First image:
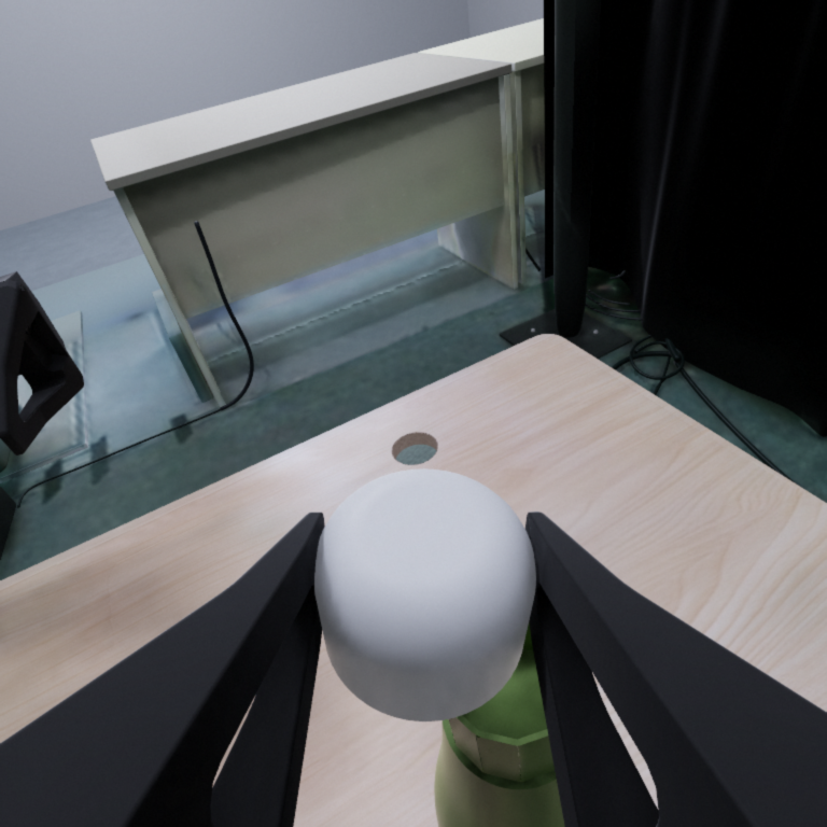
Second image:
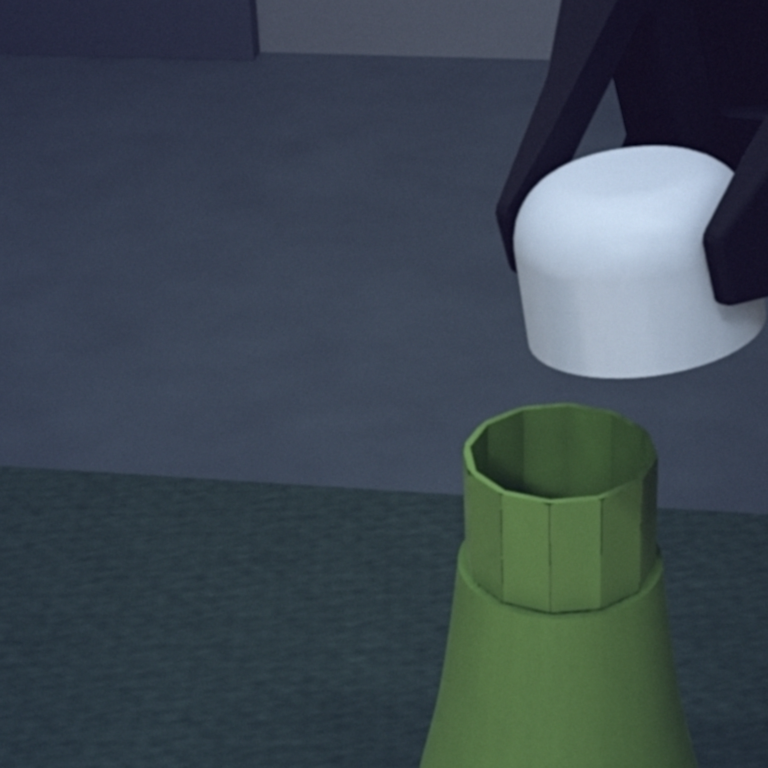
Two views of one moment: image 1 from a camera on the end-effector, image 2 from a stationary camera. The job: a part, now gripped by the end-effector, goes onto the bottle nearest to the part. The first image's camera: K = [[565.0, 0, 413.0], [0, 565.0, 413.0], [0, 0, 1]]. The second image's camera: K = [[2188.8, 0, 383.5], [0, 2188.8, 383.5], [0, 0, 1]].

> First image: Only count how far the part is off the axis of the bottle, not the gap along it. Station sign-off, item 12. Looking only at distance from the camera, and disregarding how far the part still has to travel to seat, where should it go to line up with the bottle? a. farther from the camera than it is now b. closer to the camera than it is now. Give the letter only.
a
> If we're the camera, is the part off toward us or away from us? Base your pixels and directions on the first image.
toward us
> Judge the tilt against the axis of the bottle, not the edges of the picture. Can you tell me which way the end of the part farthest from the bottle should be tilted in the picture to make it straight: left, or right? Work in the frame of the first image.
Left
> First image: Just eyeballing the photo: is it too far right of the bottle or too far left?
It's too far left.
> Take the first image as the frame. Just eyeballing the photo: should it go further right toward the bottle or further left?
It should go further right.
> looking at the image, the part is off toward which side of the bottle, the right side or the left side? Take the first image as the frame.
the left side
